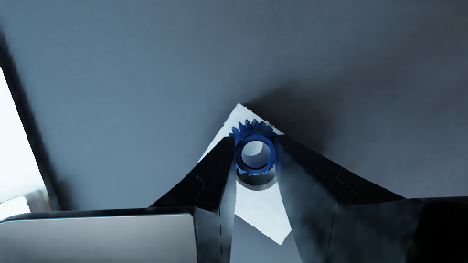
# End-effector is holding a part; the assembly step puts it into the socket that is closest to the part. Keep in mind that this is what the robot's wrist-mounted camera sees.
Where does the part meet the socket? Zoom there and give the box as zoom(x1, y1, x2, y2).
zoom(170, 30, 330, 190)
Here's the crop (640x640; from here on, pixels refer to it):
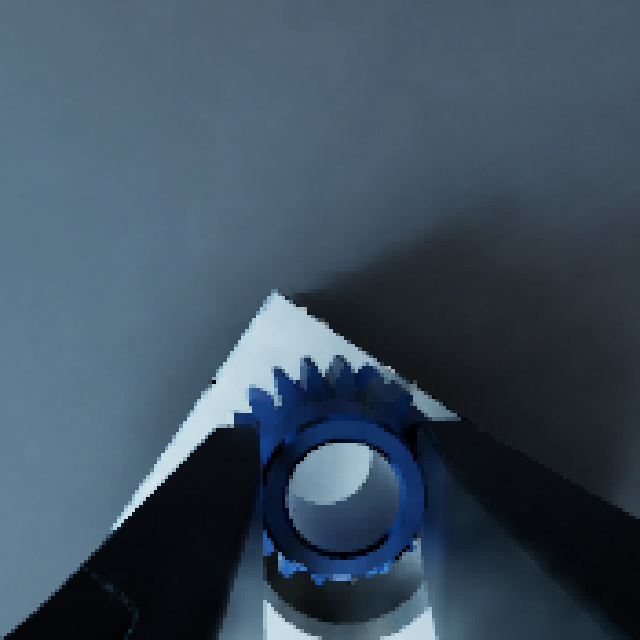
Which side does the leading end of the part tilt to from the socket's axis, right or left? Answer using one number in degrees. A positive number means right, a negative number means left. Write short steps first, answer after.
Leading end at (323, 457)
20 mm back along its center line: (342, 498)
If it were straight, that would be at (329, 468)
The difference has a component of 12.2 px right
At about 10.96 px/mm, that's 12.2 / 10.96 = 1.1 mm
Its tail end leans asin(1.1 / 20) = 3° that way, so its leading end points left
Answer: -3
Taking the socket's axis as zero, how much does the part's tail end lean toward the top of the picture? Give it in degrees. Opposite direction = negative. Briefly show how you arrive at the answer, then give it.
Leading end at (323, 457)
20 mm back along its center line: (342, 498)
If it were straight, that would be at (329, 468)
The difference has a component of 30.4 px toward the bottom of the picture
At about 10.93 px/mm, that's 30.4 / 10.93 = 2.8 mm
Its tail end leans asin(2.8 / 20) = 8° that way, so its leading end points toward the top of the picture
Answer: -8
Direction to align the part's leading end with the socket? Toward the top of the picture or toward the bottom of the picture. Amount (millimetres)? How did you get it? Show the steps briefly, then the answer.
Leading end at (323, 457), socket at (349, 541)
Gap along the axis ≈ 14.7 mm
Pushed straight in, it lands at (320, 450)
Its miss has a component of 90.2 px toward the top of the picture
Scale that way ≈ 8.26 px/mm
Offset = 90.2 / 8.26 = 10.9 mm
Answer: Down, 10.9 mm
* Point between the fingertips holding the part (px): (323, 474)
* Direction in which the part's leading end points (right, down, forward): [-0.03, -0.15, 0.99]
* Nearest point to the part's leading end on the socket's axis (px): (356, 557)
